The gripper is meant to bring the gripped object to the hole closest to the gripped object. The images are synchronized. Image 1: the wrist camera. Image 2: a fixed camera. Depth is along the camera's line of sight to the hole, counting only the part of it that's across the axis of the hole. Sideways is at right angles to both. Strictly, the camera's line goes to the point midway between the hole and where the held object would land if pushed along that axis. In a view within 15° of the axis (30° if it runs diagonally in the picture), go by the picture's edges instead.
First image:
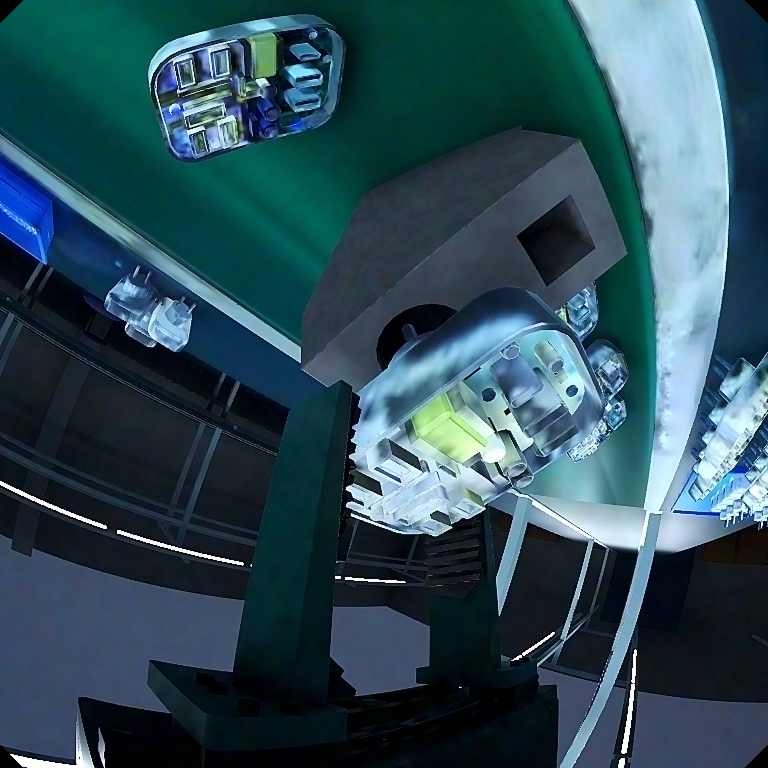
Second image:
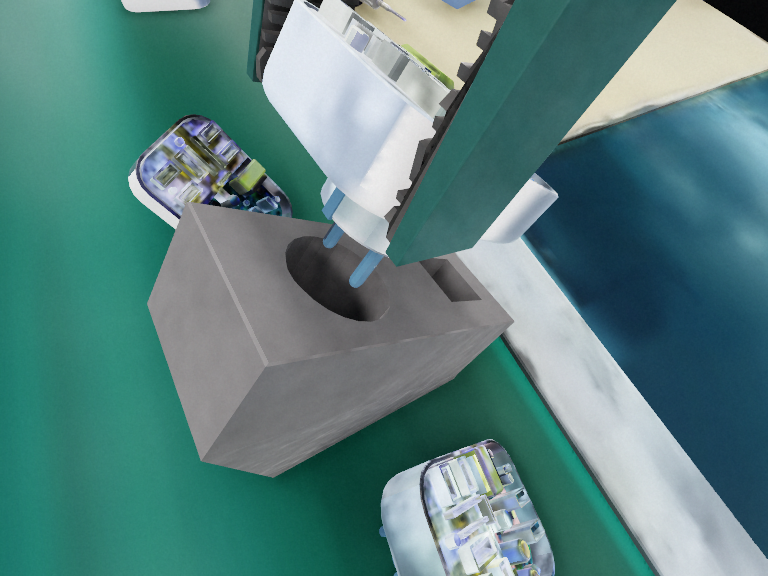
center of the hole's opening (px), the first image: (425, 347)
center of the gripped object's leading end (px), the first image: (421, 341)
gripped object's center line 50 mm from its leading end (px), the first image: (463, 435)
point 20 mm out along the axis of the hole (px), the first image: (438, 378)
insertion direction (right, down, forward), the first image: [-0.16, -0.64, 0.75]
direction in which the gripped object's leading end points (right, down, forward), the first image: [-0.17, -0.64, 0.75]
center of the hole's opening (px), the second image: (340, 276)
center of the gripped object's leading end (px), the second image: (339, 265)
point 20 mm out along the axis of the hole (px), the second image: (372, 231)
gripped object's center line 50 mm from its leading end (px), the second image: (428, 138)
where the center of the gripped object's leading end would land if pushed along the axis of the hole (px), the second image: (337, 267)
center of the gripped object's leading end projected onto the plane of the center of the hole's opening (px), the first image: (421, 339)
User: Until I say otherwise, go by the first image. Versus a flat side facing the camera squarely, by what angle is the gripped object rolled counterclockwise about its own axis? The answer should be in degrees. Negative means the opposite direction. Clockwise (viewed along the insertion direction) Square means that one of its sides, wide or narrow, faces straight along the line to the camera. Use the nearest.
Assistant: 18
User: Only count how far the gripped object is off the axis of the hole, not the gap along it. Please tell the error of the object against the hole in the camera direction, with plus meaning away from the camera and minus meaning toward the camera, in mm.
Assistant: -4.3 mm
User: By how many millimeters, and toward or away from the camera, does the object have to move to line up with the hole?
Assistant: 4.3 mm away from the camera.
